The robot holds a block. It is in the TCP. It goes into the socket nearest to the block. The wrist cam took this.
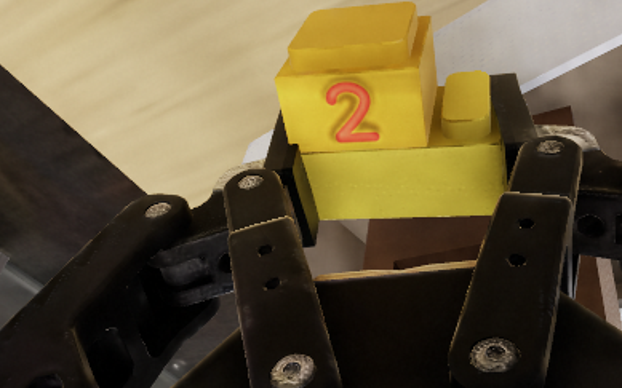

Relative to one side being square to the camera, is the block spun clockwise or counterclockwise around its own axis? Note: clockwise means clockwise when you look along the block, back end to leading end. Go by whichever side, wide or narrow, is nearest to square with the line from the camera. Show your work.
Across its leading end, its midline runs from (320, 185) to (504, 178)
Square to the camera, that would run from (318, 194) to (502, 169)
So it's rolled about 10° clockwise
Final answer: Clockwise
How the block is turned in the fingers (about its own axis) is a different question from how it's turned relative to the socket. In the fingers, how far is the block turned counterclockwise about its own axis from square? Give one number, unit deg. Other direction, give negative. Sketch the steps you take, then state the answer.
Across its leading end, its midline runs from (320, 185) to (504, 178)
Square in the fingers, that would run from (318, 191) to (503, 172)
So it's rolled about 7° clockwise
Final answer: -7
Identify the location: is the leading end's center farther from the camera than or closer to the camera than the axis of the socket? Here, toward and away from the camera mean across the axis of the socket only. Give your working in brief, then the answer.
Leading end at (409, 182), socket at (467, 292)
Gap along the axis ≈ 43.5 mm
Pushed straight in, it lands at (465, 279)
Its miss has a component of 12.8 px farther from the camera
Scale that way ≈ 2.68 px/mm
Offset = 12.8 / 2.68 = 4.8 mm
Final answer: Farther
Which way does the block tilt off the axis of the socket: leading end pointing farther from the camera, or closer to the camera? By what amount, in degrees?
6° closer
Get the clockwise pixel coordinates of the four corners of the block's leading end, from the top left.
(332, 154), (503, 146), (505, 215), (306, 221)
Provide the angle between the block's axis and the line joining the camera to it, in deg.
58
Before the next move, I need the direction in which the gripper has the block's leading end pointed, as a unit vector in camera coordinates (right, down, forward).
[0.14, 0.85, 0.51]
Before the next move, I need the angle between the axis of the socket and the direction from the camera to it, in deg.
39
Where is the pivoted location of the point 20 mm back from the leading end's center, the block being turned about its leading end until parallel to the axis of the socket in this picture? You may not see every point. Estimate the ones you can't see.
(378, 126)
